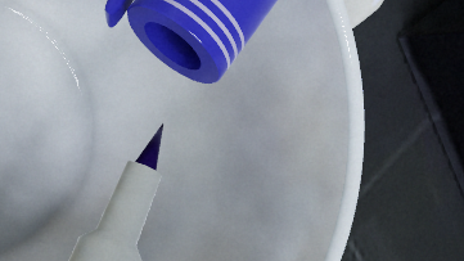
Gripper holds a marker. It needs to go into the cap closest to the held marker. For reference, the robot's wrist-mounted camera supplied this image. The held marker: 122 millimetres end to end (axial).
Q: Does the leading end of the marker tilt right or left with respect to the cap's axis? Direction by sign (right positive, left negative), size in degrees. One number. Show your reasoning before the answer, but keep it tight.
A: Leading end at [164, 121]
20 mm back along its center line: [113, 243]
If it were straight, that would be at [83, 226]
The difference has a component of 34.0 px right
At about 6.86 px/mm, that's 34.0 / 6.86 = 5.0 mm
Its tail end leans asin(5.0 / 20) = 14° that way, so its leading end points left
Answer: -14

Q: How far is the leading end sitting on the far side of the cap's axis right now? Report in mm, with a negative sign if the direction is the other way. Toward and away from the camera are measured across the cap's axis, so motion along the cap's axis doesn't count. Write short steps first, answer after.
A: Leading end at [164, 121], cap at [172, 46]
Gap along the axis ≈ 11.3 mm
Pushed straight in, it lands at [206, 65]
Its miss has a component of 6.5 px closer to the camera
Scale that way ≈ 2.28 px/mm
Offset = 6.5 / 2.28 = 2.9 mm
Answer: -2.9

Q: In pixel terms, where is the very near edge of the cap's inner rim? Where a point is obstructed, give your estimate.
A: [179, 35]

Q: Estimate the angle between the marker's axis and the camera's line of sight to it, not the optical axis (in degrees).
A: 74 deg

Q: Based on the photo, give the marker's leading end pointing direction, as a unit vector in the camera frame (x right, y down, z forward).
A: [0.37, -0.91, 0.20]

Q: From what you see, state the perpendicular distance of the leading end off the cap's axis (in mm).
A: 6.6 mm
